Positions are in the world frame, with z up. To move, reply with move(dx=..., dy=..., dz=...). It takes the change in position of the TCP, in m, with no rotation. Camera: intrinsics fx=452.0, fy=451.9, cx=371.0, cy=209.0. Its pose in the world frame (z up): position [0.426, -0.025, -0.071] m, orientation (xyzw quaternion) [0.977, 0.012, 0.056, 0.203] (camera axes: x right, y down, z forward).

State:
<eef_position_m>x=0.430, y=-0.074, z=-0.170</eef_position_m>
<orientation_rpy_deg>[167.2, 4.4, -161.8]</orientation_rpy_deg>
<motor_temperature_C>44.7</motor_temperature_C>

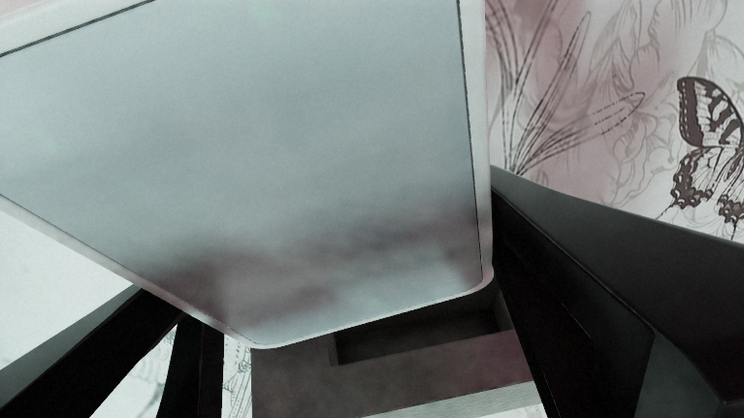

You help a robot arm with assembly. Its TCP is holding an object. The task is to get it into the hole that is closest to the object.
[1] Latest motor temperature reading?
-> 44.7 C
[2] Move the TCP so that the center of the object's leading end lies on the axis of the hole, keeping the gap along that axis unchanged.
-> move(dx=0.017, dy=0.004, dz=-0.001)
